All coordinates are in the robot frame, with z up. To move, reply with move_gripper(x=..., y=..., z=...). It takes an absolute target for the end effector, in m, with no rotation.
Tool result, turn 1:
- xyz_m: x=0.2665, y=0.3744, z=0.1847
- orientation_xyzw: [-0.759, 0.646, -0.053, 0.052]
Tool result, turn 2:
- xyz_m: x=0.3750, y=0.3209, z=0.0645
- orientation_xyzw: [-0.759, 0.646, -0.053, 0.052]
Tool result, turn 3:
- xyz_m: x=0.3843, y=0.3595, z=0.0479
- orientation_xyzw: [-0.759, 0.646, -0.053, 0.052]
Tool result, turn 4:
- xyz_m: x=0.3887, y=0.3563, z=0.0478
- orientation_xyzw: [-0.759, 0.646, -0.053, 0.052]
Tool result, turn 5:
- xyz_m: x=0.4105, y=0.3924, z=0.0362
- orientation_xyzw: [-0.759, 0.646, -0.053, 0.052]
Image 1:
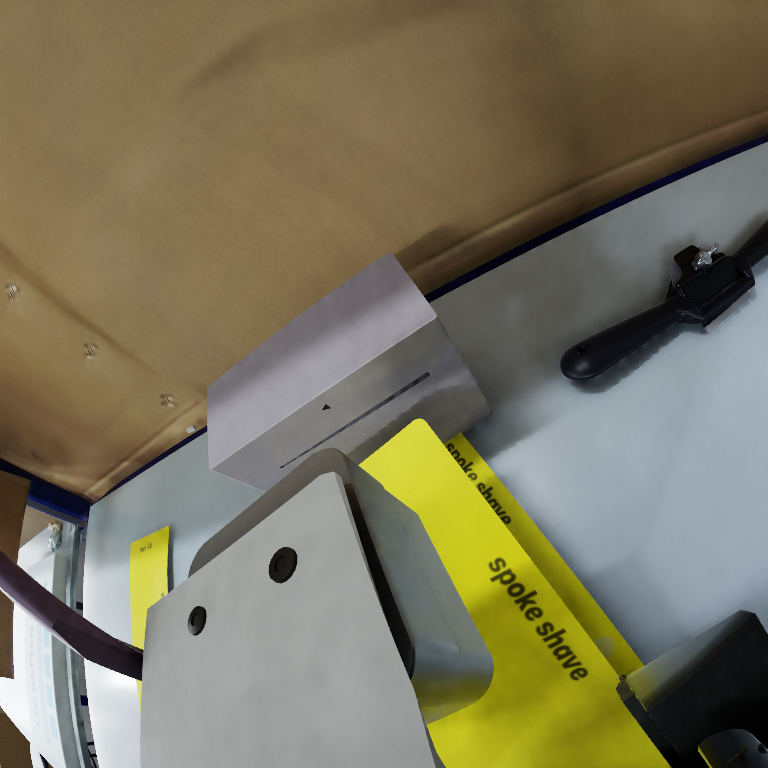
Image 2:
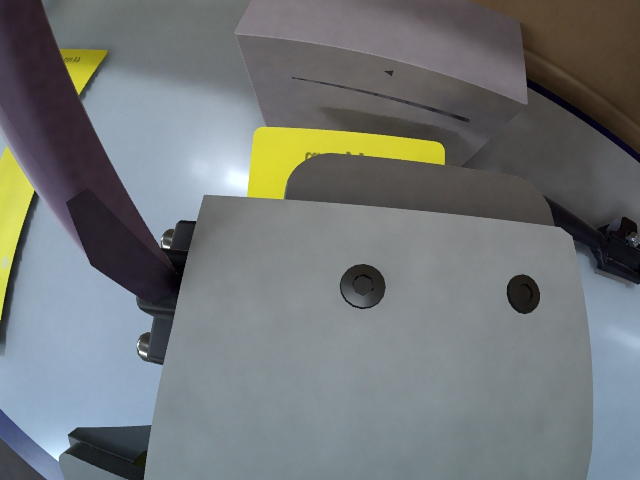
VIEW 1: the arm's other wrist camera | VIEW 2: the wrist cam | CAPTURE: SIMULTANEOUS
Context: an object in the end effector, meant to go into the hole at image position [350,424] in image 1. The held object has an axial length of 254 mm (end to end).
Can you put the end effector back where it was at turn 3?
move_gripper(x=0.3843, y=0.3595, z=0.0479)
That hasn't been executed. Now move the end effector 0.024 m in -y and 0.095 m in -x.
move_gripper(x=0.3155, y=0.3684, z=0.0362)
